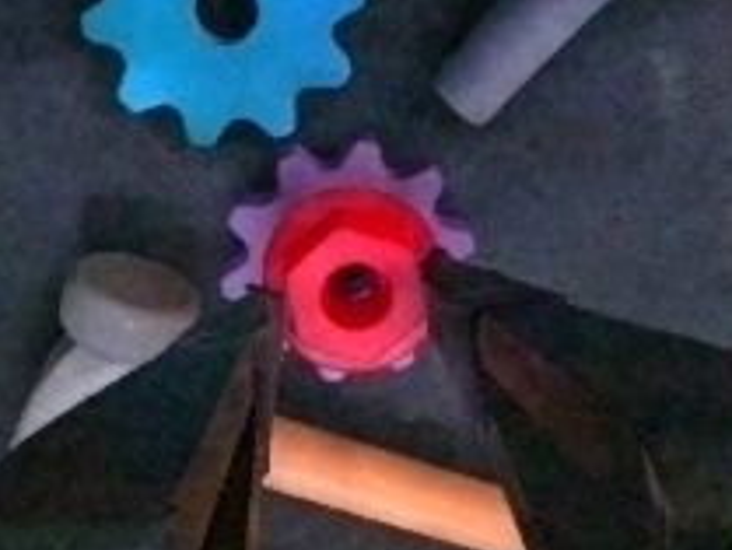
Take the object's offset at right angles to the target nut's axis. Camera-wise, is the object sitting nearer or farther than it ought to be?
nearer
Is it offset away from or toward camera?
Toward
